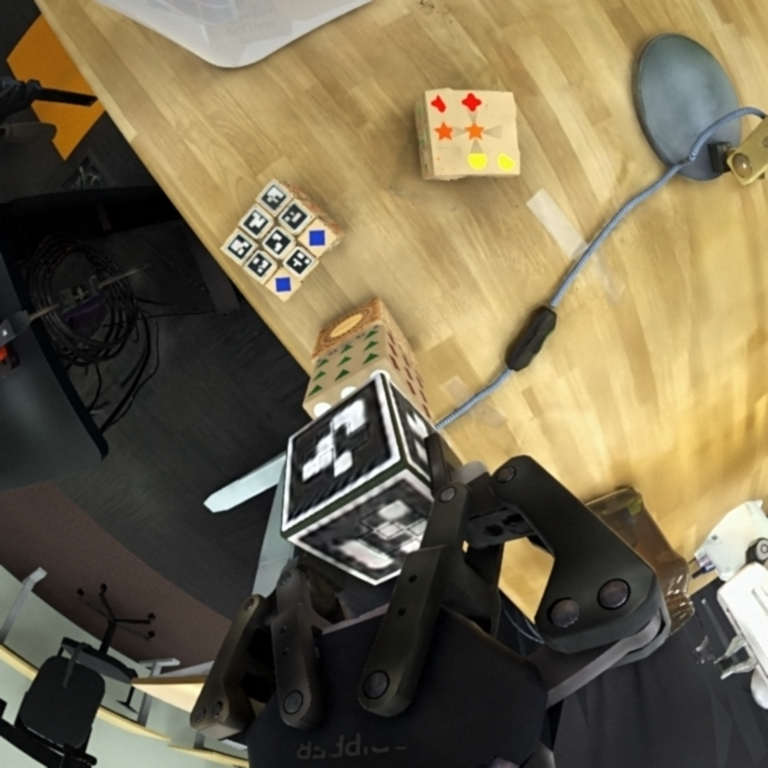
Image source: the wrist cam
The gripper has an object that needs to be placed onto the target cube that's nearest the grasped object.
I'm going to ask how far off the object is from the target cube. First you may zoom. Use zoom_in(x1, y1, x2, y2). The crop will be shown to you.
zoom_in(130, 220, 540, 630)
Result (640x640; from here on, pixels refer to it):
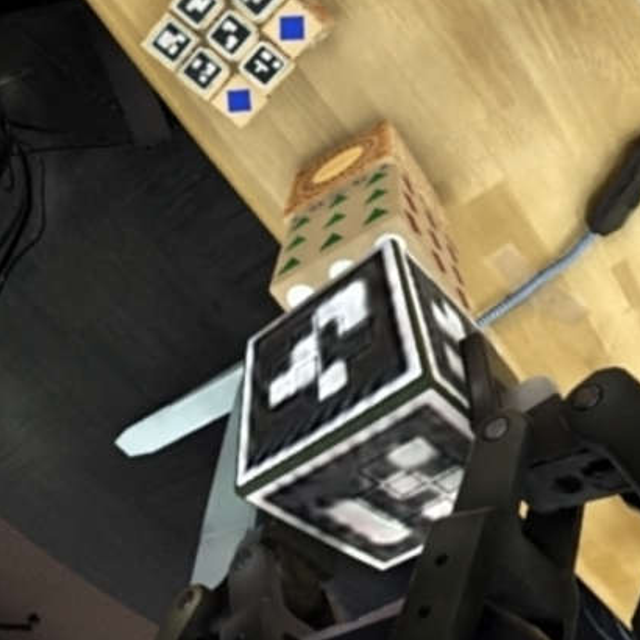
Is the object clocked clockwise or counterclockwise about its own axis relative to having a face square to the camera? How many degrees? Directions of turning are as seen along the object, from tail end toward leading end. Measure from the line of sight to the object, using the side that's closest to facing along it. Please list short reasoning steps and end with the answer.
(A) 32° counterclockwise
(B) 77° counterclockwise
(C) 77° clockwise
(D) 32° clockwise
Across its leading end, its midline runs from (305,389) to (448,294)
Square to the camera, that would run from (282,357) to (463,329)
So it's rolled about 32° counterclockwise
So: A
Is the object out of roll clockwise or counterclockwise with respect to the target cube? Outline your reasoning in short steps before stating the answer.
Across its leading end, its midline runs from (305,389) to (448,294)
Matched to the target cube, that would run from (299,384) to (453,300)
So it's rolled about 6° counterclockwise
So: counterclockwise
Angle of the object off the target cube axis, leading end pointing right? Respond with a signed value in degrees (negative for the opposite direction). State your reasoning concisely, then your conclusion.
Leading end at (373,344)
50 mm back along its center line: (395,479)
If it were straight, that would be at (375,469)
The difference has a component of 20.0 px right
At about 4.24 px/mm, that's 20.0 / 4.24 = 4.7 mm
Its tail end leans asin(4.7 / 50) = 5° that way, so its leading end points left
So: -5
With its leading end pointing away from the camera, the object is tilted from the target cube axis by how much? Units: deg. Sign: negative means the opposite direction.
-5
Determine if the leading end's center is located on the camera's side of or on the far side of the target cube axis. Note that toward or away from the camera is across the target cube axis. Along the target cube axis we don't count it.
camera's side
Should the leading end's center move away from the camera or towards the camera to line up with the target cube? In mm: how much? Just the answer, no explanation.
away, 12.3 mm
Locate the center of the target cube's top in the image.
(374,312)
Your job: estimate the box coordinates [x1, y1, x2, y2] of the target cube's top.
[269, 216, 476, 391]
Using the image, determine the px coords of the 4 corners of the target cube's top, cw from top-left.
(269,293), (400,216), (476,329), (353,391)
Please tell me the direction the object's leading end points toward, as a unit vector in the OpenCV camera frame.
[-0.13, -0.54, 0.83]
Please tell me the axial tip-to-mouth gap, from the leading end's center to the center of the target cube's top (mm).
36.2 mm
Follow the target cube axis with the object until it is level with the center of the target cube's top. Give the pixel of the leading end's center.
(372,283)
